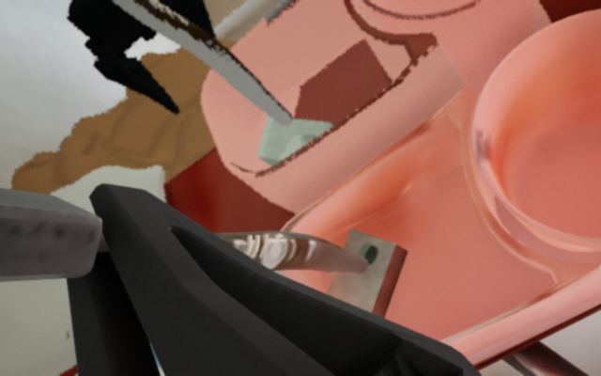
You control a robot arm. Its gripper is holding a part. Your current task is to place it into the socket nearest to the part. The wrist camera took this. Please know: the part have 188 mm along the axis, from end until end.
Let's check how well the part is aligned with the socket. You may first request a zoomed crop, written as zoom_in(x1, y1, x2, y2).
zoom_in(310, 230, 410, 330)
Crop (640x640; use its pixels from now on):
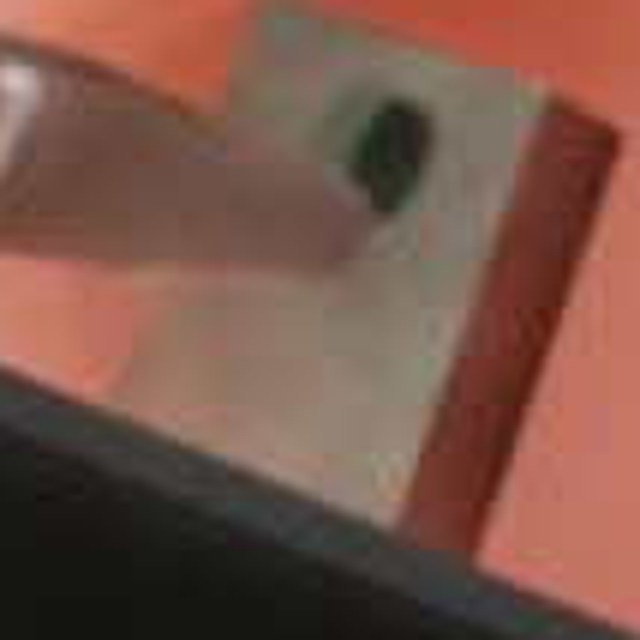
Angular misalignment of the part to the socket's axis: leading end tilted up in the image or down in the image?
Up
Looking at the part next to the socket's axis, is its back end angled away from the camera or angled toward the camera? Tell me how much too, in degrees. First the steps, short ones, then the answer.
If it were straight, the part would be seen about 18° from end-on
It's seen about 16° from end-on
Its back end leans 18 - 16 = 2° toward the camera, so its leading end points away from the camera
Answer: Toward, 2°
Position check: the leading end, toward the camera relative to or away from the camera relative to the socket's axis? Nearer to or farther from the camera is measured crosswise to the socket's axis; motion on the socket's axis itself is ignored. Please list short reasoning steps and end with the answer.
Leading end at x=322, y=223, socket at x=369, y=148
Gap along the axis ≈ 18.6 mm
Pushed straight in, it lands at x=394, y=247
Its miss has a component of 56.1 px toward the camera
Scale that way ≈ 12.38 px/mm
Offset = 56.1 / 12.38 = 4.5 mm
Answer: Toward
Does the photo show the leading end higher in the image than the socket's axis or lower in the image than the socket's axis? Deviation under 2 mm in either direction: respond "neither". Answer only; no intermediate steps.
Lower
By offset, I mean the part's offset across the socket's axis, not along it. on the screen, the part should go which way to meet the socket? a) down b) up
b
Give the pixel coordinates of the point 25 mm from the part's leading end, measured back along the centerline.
x=216, y=215
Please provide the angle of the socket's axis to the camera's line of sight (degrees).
18°
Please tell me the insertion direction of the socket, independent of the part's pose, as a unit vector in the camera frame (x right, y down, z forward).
[0.41, 0.24, 0.88]
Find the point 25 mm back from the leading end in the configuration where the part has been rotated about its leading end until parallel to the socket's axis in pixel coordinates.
x=207, y=185
